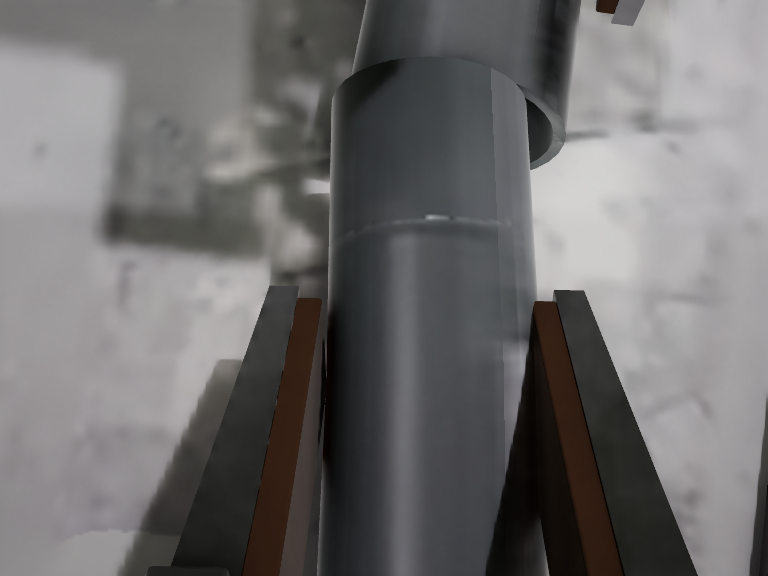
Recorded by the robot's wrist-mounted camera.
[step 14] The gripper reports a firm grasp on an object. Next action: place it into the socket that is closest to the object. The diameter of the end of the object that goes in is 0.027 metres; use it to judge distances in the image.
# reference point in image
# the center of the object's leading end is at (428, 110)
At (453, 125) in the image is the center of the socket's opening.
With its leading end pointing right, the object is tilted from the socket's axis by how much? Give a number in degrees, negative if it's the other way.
-8
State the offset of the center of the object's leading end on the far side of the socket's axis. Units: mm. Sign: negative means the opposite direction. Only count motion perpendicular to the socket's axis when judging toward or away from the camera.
-8.6
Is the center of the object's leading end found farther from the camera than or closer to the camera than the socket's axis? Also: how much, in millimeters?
closer, 8.6 mm
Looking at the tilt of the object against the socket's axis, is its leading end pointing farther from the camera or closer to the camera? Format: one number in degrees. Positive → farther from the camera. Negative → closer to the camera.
1
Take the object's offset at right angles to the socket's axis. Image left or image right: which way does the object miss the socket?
Image left
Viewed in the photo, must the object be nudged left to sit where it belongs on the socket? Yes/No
No
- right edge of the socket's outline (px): (552, 141)
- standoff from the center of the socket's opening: 2.8 mm
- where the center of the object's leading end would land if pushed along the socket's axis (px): (431, 92)
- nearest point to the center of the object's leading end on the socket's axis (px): (451, 142)
